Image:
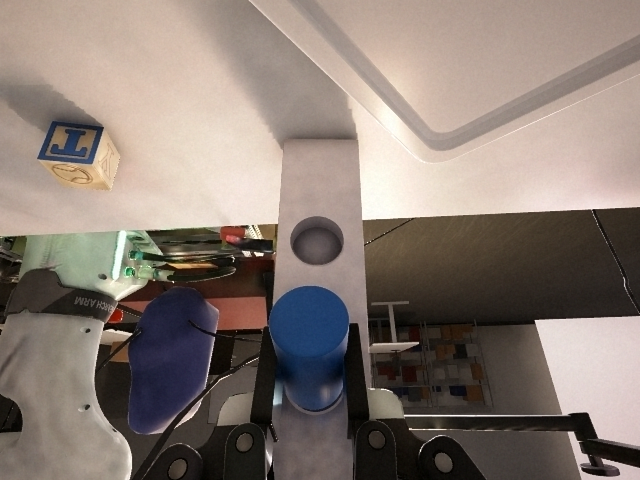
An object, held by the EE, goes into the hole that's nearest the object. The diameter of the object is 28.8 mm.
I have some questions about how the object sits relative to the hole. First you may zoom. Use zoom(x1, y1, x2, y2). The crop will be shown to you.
zoom(220, 260, 440, 480)
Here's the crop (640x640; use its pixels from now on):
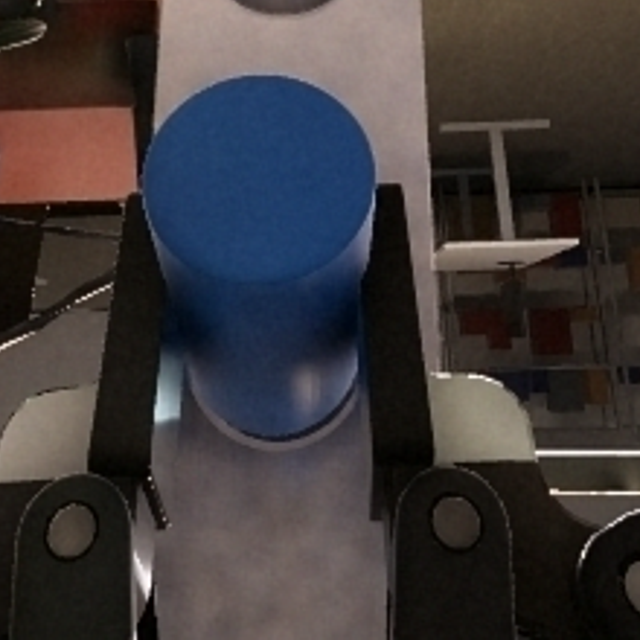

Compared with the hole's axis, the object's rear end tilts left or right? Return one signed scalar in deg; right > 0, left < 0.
-1

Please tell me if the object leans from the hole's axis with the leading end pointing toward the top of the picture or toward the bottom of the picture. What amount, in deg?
20° down

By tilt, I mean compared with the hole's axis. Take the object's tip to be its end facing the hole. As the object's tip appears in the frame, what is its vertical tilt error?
Tip tilted down
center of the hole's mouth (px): (277, 345)
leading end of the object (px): (273, 344)
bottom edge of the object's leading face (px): (271, 438)
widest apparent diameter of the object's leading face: 178 px
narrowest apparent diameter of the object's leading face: 171 px
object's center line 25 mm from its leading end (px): (268, 280)
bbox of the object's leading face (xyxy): [187, 261, 359, 438]
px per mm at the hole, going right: 5.8

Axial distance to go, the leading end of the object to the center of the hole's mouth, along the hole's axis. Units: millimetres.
Hard to tell from nearly end-on: about 0 to 19 mm. A side view would help.
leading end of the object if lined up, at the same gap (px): (276, 345)
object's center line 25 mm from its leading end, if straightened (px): (270, 343)
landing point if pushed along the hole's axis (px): (274, 344)
